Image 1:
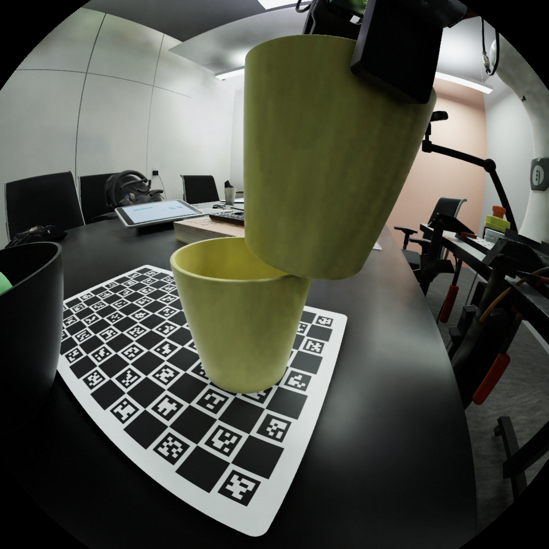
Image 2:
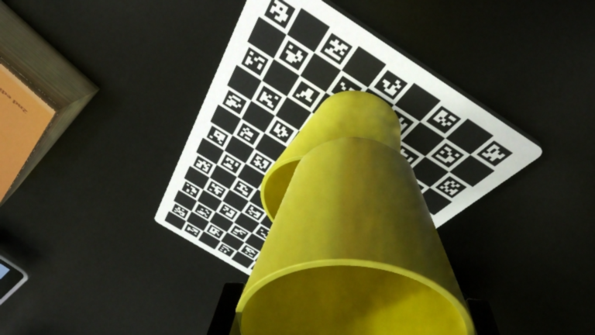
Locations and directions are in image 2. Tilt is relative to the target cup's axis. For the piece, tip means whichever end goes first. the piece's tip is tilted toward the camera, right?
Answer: no
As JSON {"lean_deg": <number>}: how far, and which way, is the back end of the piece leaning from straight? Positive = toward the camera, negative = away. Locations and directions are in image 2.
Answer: {"lean_deg": 7}
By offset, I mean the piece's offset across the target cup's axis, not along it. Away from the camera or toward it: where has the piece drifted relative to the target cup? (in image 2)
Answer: Toward it
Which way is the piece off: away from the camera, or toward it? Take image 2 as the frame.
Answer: toward
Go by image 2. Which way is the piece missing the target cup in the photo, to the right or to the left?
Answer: It's missing it to the right.
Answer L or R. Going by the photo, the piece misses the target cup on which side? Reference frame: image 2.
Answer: R
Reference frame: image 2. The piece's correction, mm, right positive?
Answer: -8 mm
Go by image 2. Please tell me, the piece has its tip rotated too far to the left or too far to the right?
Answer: Too far to the left.
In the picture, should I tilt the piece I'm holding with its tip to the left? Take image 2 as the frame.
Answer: No
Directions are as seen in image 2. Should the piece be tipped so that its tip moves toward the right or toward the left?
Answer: Its tip should move toward the right.
